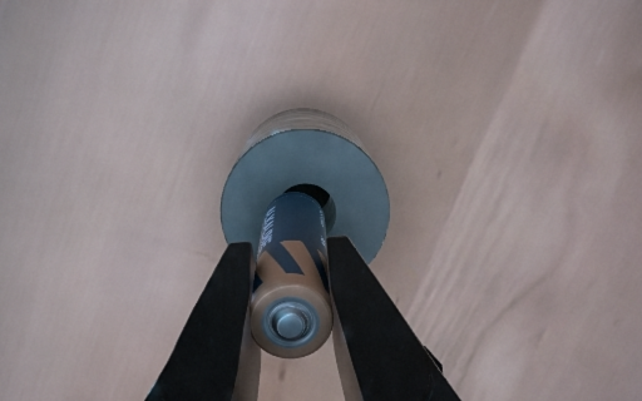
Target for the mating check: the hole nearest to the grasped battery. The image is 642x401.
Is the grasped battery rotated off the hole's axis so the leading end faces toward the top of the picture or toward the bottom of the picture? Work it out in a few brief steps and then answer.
Leading end at [294, 219]
50 mm back along its center line: [290, 326]
If it were straight, that would be at [292, 300]
The difference has a component of 26.5 px toward the bottom of the picture
At about 5.79 px/mm, that's 26.5 / 5.79 = 4.6 mm
Its back end leans asin(4.6 / 50) = 5° that way, so its leading end points toward the top of the picture
Final answer: up
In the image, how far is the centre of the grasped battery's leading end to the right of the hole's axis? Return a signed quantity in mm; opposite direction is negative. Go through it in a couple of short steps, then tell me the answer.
Leading end at [294, 219], hole at [305, 213]
Gap along the axis ≈ 6.1 mm
Pushed straight in, it lands at [294, 213]
Its miss has a component of 11.2 px to the left
Scale that way ≈ 4.13 px/mm
Offset = 11.2 / 4.13 = 2.7 mm
Final answer: -2.7
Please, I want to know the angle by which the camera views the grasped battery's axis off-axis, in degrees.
20°
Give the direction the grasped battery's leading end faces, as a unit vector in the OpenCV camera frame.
[-0.03, -0.32, 0.95]
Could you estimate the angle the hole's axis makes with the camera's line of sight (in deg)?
14°
